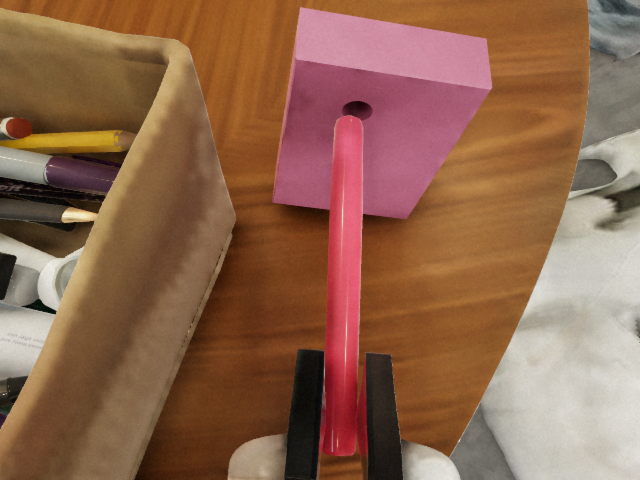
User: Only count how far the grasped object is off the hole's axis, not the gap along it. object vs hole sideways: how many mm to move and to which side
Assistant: 3 mm, right

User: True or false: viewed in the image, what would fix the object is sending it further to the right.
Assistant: True

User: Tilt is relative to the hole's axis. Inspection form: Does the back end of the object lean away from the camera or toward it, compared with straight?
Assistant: The back end leans 11° away from the camera.

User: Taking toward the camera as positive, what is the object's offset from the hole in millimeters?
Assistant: 9 mm
